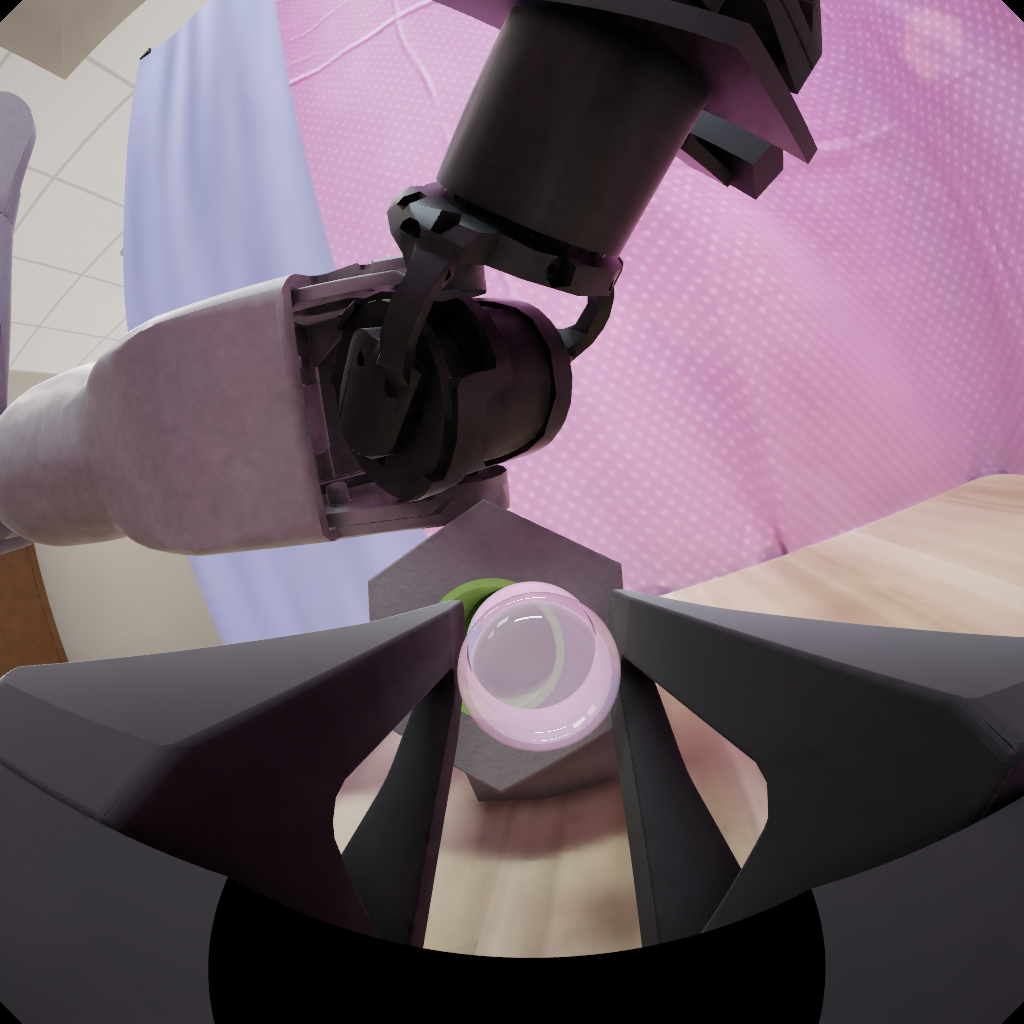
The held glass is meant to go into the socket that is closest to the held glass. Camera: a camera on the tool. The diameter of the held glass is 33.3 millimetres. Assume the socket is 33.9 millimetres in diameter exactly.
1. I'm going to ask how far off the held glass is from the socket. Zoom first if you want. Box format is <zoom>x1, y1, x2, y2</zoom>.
<zoom>310, 500, 660, 850</zoom>
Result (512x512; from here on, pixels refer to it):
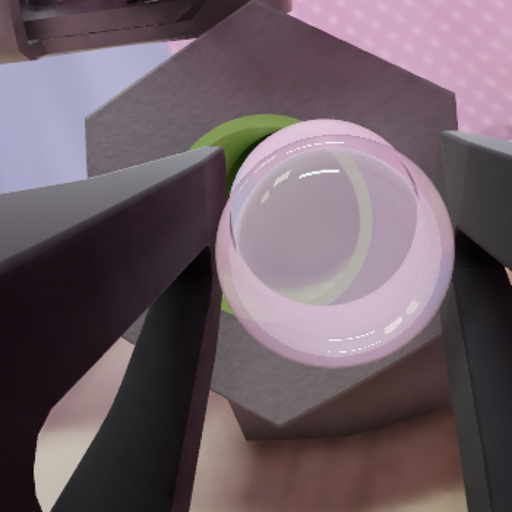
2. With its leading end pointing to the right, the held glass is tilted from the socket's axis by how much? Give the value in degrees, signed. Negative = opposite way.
-8
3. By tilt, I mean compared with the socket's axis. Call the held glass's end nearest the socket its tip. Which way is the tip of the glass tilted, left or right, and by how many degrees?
Left, 8 degrees
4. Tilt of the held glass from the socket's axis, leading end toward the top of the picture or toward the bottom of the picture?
down
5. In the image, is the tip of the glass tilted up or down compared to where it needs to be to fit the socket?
down
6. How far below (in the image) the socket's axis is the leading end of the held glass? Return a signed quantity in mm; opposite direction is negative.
-2
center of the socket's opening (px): [265, 219]
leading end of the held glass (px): [324, 214]
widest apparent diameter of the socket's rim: 186 px
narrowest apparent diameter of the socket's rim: 180 px
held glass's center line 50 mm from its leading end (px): [331, 250]
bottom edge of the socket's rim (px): [265, 310]
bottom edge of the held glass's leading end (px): [324, 308]
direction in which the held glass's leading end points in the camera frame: [0.02, 0.20, 0.98]
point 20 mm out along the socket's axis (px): [238, 234]
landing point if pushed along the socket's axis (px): [327, 212]
